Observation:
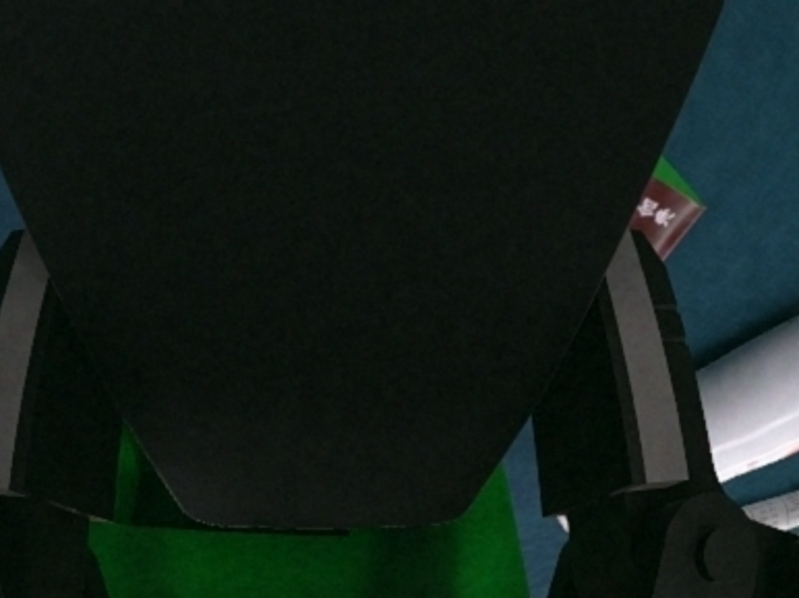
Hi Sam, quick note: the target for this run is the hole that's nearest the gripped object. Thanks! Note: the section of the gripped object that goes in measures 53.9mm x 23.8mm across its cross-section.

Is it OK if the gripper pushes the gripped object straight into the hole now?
No. Tilt the gripped object's rear end 8° right and 5° to the far side, pivoting on its leading end. Shift the gripped object 17.4 mm left and 0.8 mm to the far side. Then guide it straight in.
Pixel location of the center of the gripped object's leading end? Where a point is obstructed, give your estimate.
(325, 475)
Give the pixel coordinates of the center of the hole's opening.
(239, 479)
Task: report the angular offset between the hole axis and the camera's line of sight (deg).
28°
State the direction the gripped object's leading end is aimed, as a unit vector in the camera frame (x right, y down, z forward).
[-0.04, 0.55, 0.84]
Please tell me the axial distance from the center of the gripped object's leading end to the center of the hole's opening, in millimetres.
8.3 mm
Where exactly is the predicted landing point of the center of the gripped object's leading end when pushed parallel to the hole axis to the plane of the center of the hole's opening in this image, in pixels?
(320, 494)
